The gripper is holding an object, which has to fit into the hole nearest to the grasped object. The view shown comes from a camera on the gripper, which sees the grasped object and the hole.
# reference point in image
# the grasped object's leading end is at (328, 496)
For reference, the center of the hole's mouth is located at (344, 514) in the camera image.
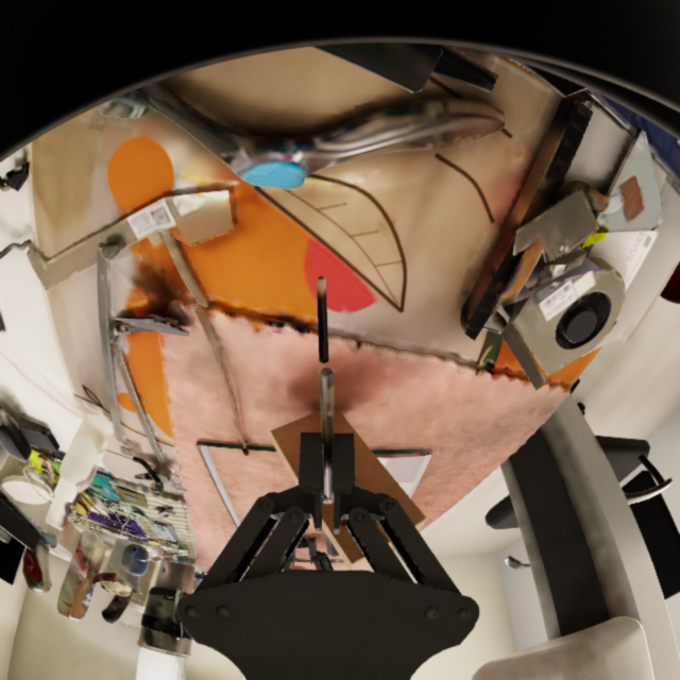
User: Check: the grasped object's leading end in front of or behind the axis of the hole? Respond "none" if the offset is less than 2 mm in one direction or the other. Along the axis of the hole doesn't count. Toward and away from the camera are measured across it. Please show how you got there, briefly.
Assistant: Leading end at (328, 496), hole at (344, 514)
Gap along the axis ≈ 28.9 mm
Pushed straight in, it lands at (329, 519)
Its miss has a component of 5.1 px toward the viewer
Scale that way ≈ 1.69 px/mm
Offset = 5.1 / 1.69 = 3.0 mm
Answer: in front

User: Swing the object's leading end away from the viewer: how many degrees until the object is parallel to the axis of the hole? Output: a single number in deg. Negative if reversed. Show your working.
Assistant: Leading end at (328, 496)
50 mm back along its center line: (325, 427)
If it were straight, that would be at (325, 431)
The difference has a component of 3.3 px away from the viewer
At about 2.32 px/mm, that's 3.3 / 2.32 = 1.4 mm
Its rear end leans asin(1.4 / 50) = 2° that way, so its leading end points toward the viewer
Answer: +2

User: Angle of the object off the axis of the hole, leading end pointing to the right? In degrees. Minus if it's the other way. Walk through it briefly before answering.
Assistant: Leading end at (328, 496)
50 mm back along its center line: (325, 427)
If it were straight, that would be at (325, 431)
The difference has a component of 0.2 px to the right
At about 2.95 px/mm, that's 0.2 / 2.95 = 0.1 mm
Its rear end leans asin(0.1 / 50) = 0° that way
Answer: 0

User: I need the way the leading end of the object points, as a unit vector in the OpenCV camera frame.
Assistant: [-0.01, 0.81, 0.59]

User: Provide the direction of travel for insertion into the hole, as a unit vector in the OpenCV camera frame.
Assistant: [-0.01, 0.79, 0.61]
